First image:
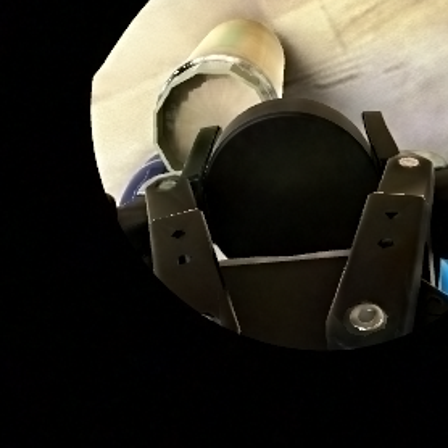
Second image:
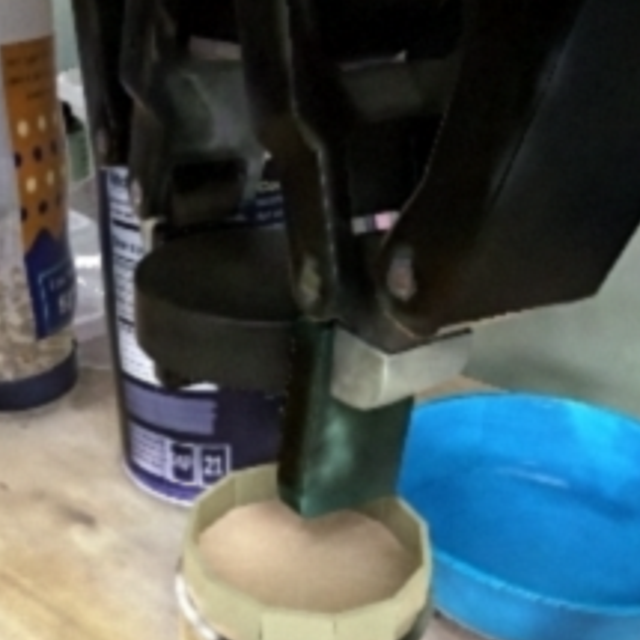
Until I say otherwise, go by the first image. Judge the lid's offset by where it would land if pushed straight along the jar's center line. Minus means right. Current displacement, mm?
-28.5 mm
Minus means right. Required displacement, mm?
28.5 mm
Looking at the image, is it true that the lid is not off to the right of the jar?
No
